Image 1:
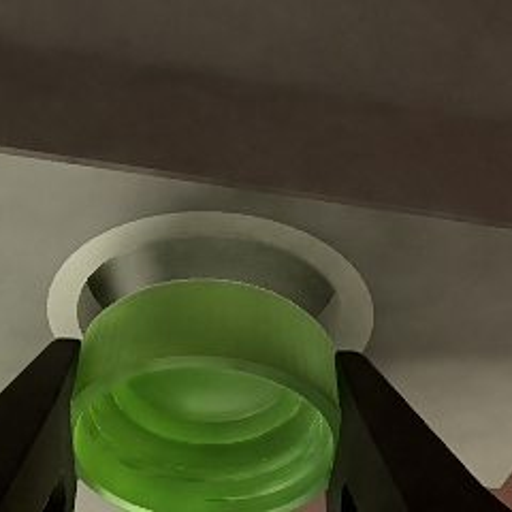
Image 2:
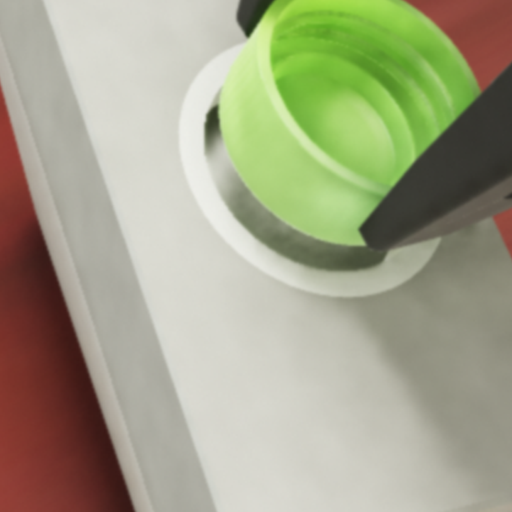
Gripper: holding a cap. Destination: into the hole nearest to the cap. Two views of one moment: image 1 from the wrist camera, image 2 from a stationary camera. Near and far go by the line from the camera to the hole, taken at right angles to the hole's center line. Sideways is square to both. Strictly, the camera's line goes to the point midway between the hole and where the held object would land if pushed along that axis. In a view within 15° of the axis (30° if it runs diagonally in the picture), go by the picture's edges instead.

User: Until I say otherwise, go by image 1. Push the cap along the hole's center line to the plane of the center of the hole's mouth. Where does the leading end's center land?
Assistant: (208, 330)

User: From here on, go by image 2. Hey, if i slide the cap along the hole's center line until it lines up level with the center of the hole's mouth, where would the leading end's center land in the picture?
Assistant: (304, 163)

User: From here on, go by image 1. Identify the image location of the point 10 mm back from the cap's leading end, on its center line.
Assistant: (205, 429)

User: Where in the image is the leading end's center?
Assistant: (207, 360)

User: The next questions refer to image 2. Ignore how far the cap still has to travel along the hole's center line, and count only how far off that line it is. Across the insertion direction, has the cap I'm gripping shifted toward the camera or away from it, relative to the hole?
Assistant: It has shifted toward the camera.

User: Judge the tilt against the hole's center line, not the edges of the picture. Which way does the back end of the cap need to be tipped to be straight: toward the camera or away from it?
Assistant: The back end needs to be tipped toward the camera.

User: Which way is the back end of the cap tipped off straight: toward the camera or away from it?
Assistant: The back end is tipped away from the camera.

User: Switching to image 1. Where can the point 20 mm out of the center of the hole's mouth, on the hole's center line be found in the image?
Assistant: (206, 470)

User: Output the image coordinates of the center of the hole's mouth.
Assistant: (210, 322)

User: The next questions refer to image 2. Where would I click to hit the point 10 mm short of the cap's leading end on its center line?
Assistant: (363, 97)

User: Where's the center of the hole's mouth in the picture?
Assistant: (315, 161)

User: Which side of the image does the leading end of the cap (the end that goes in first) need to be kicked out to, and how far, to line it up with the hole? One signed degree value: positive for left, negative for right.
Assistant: -2°

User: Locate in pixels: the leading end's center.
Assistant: (320, 145)

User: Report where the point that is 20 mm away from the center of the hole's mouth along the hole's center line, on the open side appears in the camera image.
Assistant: (395, 69)

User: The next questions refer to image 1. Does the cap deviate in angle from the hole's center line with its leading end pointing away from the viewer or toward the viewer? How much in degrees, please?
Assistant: away, 4°

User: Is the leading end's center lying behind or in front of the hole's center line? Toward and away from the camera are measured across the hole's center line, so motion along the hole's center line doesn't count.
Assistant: behind

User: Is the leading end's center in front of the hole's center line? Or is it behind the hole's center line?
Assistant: behind
